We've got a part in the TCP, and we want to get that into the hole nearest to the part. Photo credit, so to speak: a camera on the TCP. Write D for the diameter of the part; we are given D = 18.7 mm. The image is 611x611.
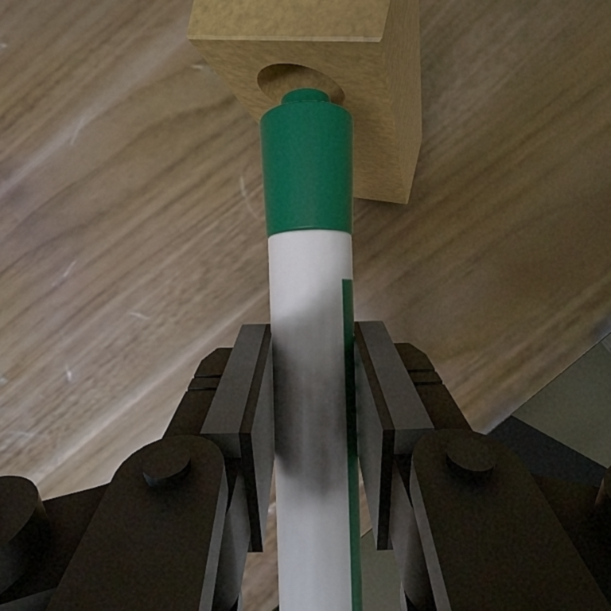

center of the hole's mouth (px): (301, 91)
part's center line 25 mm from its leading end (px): (309, 226)
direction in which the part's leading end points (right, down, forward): [-0.03, -1.00, 0.00]
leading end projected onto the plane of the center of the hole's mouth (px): (314, 60)
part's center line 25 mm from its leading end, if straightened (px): (278, 223)

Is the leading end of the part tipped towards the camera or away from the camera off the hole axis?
away

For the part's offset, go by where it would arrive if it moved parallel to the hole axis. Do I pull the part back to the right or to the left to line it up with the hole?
left

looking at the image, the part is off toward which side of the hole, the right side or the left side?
the right side

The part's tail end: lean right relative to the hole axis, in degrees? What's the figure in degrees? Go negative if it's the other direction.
+14.0

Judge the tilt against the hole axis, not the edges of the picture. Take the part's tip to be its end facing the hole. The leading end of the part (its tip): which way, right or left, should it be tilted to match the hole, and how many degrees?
Right, 14.0°

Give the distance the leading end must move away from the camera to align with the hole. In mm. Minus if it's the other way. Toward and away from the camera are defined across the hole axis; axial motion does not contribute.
+13.2
